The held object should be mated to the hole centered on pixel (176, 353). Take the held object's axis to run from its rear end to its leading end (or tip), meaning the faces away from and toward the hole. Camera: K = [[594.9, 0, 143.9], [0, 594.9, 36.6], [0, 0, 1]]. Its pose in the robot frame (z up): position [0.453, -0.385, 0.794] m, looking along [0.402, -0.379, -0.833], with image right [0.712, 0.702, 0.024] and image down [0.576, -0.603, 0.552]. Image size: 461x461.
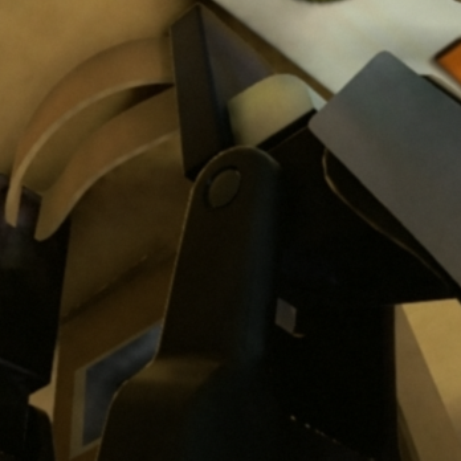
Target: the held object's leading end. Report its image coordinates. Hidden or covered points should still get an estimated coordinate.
(126, 156)

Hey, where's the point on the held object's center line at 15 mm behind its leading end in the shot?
(69, 117)

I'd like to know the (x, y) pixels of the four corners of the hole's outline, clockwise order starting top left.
(86, 369), (277, 253), (297, 332), (82, 447)

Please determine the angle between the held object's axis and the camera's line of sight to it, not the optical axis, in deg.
60 degrees

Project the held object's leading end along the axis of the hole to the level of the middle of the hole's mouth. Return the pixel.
(237, 232)

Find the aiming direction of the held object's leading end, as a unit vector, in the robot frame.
[1.00, 0.00, -0.01]

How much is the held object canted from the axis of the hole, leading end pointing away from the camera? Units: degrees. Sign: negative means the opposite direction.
0

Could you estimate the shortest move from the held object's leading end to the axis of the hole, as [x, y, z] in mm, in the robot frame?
[0.0, -20.7, 18.9]

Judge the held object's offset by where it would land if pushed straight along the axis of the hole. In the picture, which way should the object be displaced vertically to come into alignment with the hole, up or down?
Down

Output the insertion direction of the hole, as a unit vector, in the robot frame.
[1.00, 0.00, 0.00]
